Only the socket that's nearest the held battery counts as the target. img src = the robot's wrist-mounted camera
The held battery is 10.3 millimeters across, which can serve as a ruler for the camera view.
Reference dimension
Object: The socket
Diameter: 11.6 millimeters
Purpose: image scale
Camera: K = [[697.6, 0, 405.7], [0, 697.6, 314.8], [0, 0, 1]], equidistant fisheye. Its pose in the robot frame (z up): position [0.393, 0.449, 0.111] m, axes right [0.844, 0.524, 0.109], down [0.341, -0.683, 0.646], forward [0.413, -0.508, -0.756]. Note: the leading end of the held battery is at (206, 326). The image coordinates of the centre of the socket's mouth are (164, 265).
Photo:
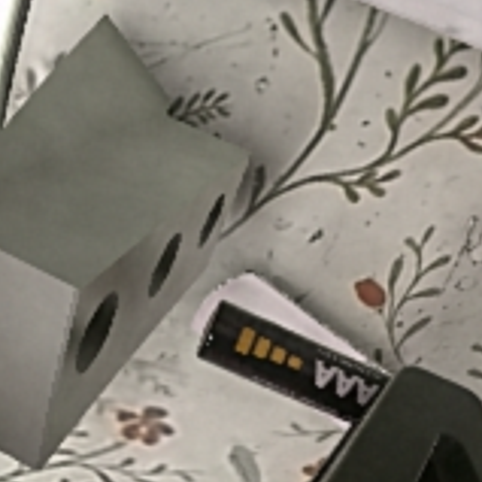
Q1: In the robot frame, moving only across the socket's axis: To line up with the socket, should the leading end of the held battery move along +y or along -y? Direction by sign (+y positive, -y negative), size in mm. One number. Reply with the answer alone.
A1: 5
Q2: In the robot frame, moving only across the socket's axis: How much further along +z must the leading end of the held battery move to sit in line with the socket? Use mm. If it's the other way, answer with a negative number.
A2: -3
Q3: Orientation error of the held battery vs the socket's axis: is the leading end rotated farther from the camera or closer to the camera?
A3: closer
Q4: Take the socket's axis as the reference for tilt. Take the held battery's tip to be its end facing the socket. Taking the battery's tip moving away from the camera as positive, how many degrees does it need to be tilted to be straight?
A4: 11°
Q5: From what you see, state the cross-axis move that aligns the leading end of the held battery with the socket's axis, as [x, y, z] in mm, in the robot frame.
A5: [0.3, 5.0, -3.4]
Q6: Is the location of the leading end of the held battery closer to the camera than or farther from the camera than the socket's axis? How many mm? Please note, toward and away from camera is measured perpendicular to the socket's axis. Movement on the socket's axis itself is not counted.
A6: Can't tell exactly from this view: somewhere between 8 mm closer and 2 mm farther. A closer look or another angle would help.
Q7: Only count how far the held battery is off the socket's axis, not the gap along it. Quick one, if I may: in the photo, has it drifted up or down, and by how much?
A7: Down, 6 mm
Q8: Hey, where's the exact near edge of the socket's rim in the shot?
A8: (158, 261)
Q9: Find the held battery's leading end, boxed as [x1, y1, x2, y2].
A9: [193, 297, 219, 356]
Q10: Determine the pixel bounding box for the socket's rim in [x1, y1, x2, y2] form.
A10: [148, 232, 181, 298]
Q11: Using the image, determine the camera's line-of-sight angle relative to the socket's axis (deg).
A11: 78°
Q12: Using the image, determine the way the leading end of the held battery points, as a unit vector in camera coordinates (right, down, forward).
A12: [-0.85, -0.41, -0.32]
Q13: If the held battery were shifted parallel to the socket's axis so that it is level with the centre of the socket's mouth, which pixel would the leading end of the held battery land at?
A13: (149, 300)
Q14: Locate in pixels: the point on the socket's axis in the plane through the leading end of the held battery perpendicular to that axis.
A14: (221, 291)
